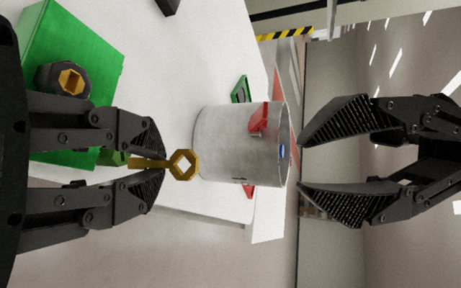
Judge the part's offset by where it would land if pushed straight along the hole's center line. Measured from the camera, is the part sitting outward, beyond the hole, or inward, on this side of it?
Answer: Inward
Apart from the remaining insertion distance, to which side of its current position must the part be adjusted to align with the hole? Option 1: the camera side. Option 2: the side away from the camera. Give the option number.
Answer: 2
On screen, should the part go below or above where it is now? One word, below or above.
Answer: above
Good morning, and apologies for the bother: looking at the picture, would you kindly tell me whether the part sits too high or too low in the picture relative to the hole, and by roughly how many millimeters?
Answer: Too low, by 6.7 mm
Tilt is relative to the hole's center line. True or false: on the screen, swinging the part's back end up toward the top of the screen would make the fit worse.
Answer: True
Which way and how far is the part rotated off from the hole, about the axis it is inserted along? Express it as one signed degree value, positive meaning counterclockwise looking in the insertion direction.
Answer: -12.7°
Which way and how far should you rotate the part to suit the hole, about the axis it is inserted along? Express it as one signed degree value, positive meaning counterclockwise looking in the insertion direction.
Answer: +12.7°
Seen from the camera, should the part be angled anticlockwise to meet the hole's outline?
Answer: Yes
